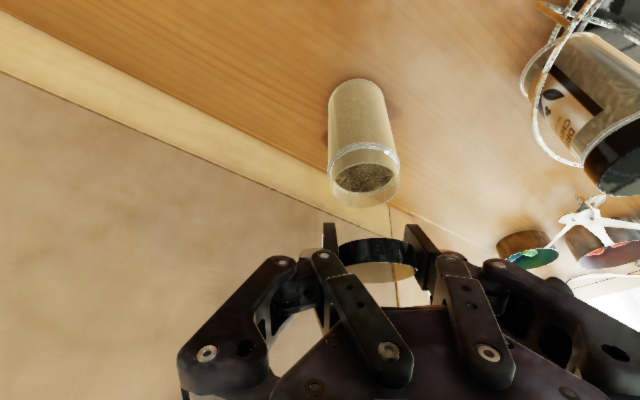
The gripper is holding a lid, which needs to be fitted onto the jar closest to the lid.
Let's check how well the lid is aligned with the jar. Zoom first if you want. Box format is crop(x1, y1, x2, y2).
crop(280, 110, 490, 320)
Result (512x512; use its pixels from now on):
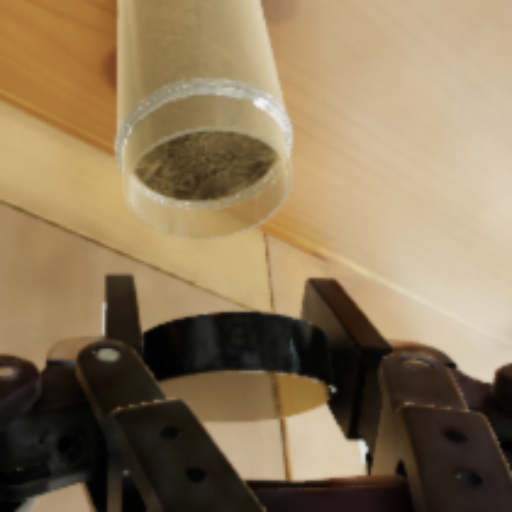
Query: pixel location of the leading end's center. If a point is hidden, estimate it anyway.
(227, 347)
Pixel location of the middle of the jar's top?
(206, 189)
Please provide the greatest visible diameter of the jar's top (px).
171
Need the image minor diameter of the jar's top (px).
113
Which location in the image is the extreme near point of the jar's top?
(199, 126)
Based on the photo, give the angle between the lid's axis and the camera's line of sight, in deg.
71
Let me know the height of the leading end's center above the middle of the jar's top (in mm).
30.2
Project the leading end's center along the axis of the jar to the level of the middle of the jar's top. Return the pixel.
(216, 245)
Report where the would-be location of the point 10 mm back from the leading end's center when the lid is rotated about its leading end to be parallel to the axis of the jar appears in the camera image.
(231, 387)
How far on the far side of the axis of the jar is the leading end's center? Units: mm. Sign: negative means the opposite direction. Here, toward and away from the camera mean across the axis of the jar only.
22.6
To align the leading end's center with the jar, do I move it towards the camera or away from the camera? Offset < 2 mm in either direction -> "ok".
Towards
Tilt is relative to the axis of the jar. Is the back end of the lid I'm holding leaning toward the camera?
No.
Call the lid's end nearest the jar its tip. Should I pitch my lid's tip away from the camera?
Yes.
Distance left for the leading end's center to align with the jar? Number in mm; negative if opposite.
0.7
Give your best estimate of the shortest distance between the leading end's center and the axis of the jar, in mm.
22.6
